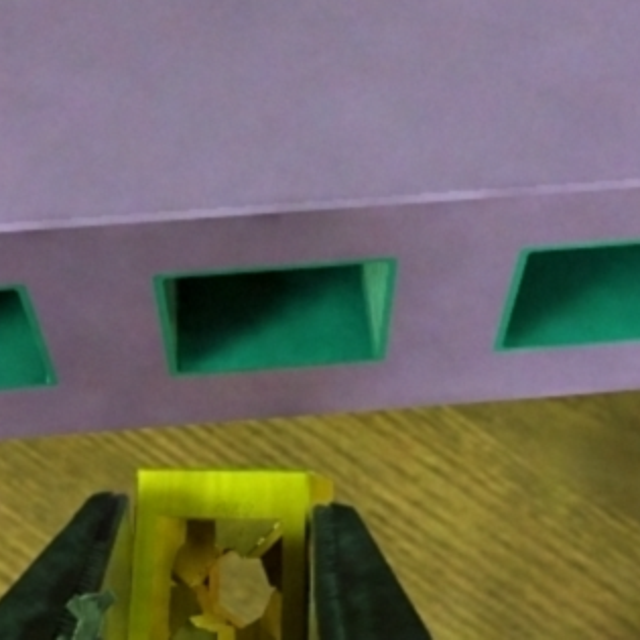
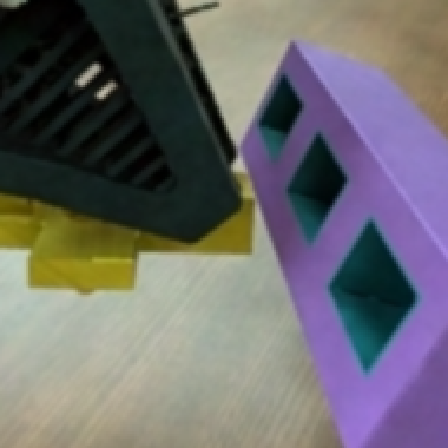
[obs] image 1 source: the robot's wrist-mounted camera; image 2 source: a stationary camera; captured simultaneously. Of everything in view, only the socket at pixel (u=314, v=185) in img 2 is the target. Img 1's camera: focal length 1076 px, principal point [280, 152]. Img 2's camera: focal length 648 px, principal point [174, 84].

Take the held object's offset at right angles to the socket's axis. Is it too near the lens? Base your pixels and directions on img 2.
No

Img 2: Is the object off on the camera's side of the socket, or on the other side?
the other side

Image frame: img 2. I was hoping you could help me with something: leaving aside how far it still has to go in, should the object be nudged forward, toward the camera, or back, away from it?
forward

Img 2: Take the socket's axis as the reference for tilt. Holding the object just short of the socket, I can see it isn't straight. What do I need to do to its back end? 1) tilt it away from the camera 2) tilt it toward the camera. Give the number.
2

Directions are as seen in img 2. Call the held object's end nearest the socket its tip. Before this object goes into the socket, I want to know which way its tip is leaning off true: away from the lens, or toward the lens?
Toward the lens

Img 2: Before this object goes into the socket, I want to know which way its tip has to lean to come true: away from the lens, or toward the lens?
Away from the lens

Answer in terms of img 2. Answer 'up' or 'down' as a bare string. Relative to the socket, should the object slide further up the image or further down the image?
up

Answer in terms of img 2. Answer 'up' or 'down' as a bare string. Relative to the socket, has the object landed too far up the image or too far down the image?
down

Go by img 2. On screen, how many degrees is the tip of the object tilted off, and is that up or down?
15°, up

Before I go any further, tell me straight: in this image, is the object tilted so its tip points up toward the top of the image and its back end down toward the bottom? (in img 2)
Yes

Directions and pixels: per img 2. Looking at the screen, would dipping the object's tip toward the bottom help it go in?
Yes
